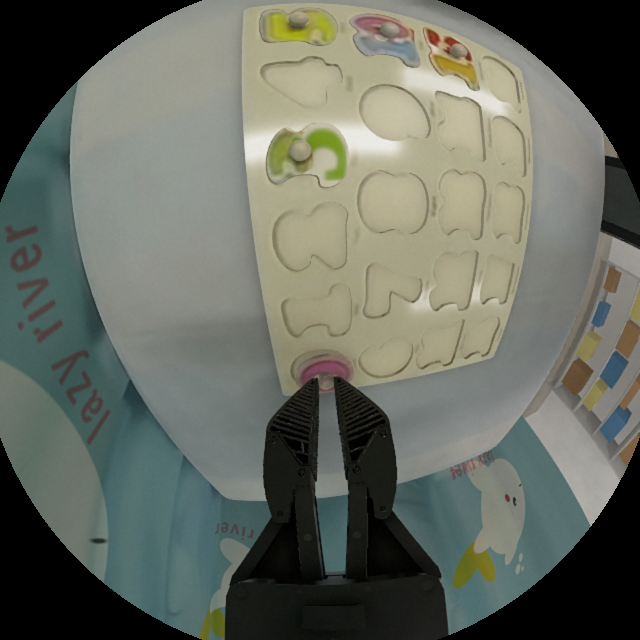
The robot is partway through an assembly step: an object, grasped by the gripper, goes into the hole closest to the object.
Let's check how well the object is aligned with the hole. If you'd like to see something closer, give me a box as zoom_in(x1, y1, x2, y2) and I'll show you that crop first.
zoom_in(270, 310, 400, 440)
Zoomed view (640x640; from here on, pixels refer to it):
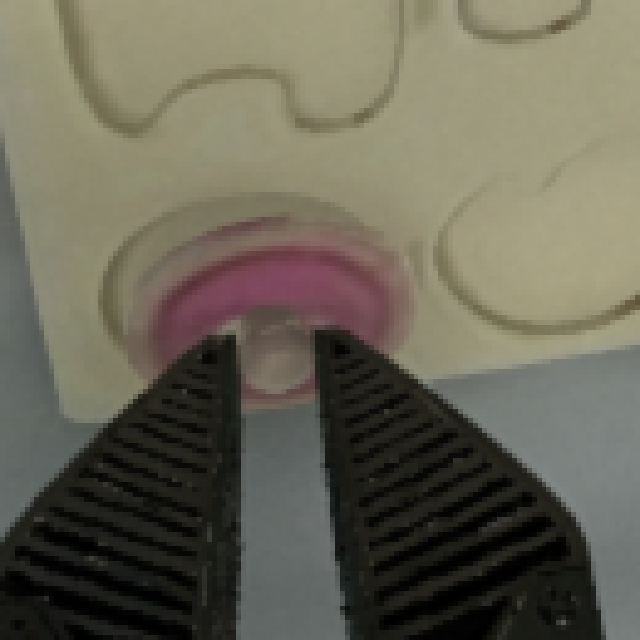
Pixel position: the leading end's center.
(271, 315)
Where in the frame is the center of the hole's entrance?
(245, 295)
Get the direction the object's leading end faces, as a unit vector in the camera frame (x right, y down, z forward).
[-0.15, -0.54, 0.83]
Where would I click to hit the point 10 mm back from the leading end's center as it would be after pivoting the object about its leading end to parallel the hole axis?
(280, 361)
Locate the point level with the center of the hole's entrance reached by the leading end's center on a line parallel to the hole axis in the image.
(266, 292)
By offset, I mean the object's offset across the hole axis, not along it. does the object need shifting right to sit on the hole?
no
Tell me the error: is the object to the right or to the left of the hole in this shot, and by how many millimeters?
To the right, 3.3 millimeters
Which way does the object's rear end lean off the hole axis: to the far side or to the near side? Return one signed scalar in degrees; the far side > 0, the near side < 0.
3
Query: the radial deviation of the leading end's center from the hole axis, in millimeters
3.3 mm
